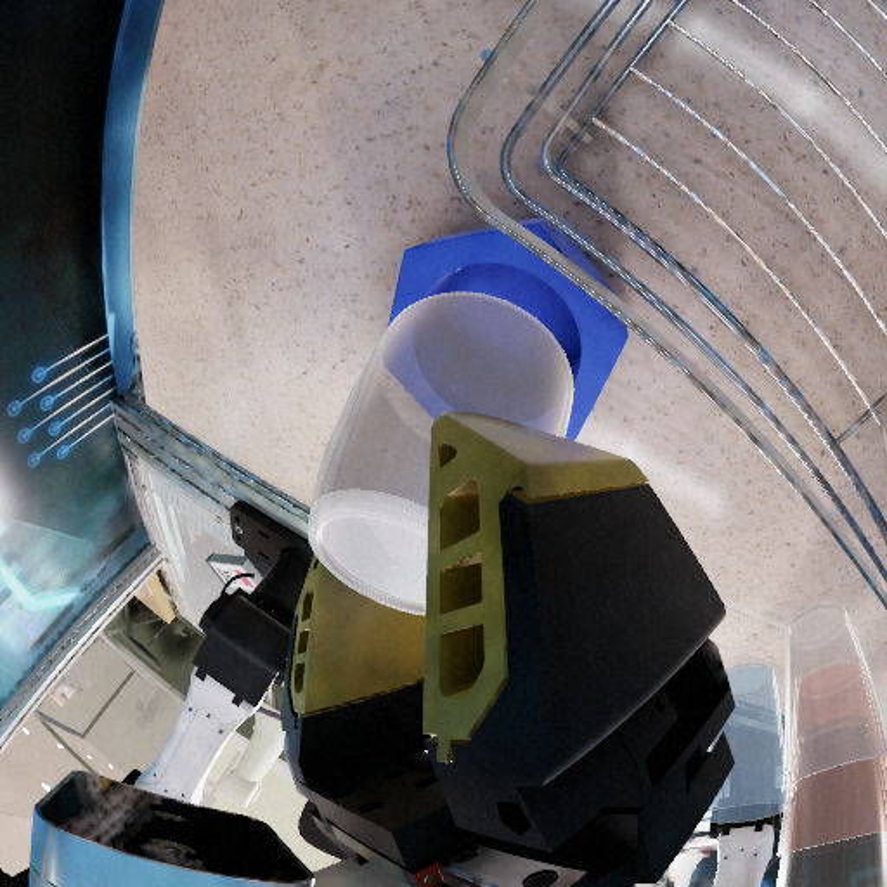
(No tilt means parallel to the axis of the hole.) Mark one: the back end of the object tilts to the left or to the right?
right
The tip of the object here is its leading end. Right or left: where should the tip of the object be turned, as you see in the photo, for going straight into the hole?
right
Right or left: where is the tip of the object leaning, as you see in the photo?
left
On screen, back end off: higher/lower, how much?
Lower, 8°
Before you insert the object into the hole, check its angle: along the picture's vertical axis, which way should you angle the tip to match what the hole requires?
Down
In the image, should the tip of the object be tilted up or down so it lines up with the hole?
down
